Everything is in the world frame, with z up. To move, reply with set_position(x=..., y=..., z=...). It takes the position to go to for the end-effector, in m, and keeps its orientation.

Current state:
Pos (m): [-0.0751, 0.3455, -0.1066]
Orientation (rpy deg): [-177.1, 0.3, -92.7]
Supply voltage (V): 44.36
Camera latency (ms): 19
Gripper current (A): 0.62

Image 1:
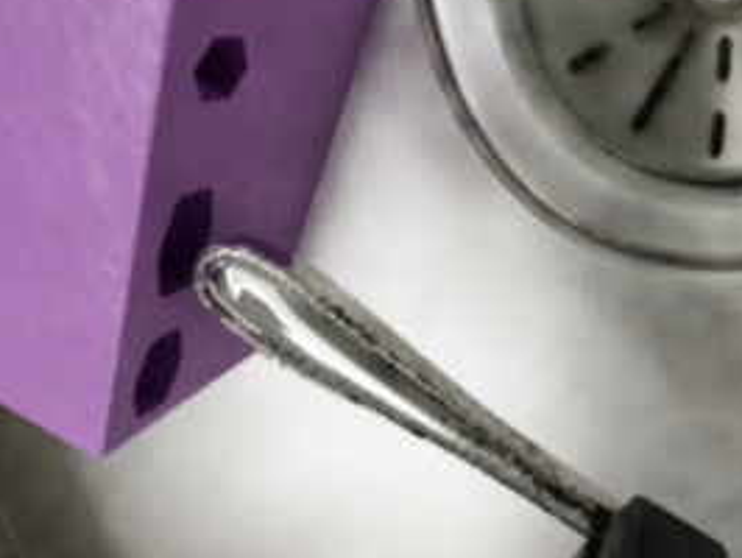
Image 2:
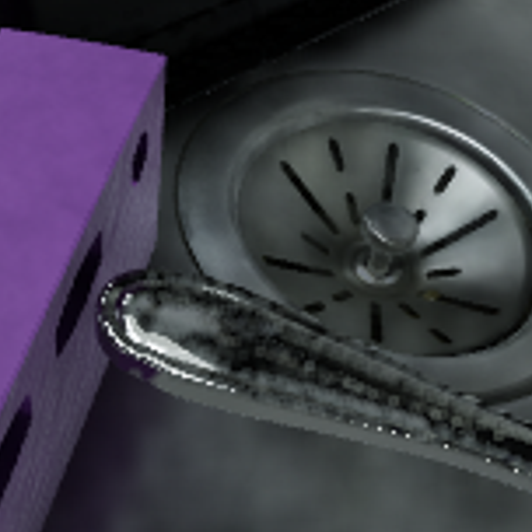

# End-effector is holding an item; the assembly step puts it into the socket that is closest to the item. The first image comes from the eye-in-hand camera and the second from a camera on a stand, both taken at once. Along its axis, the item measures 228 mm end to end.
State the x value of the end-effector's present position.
-0.0751

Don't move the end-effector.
set_position(x=-0.0751, y=0.3455, z=-0.1066)
